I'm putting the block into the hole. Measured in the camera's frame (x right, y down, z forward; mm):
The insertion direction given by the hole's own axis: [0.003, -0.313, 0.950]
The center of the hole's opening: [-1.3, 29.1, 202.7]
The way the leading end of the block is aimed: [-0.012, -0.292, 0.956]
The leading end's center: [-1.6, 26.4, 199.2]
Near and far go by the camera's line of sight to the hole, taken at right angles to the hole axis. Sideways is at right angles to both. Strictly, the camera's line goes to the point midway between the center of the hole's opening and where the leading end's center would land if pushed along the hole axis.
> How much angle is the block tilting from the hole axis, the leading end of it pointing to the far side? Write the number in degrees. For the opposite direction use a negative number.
1.3
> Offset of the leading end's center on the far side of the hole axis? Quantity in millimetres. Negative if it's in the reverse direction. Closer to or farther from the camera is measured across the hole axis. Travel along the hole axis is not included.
-3.6
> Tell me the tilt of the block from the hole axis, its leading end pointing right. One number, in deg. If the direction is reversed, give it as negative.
-0.8
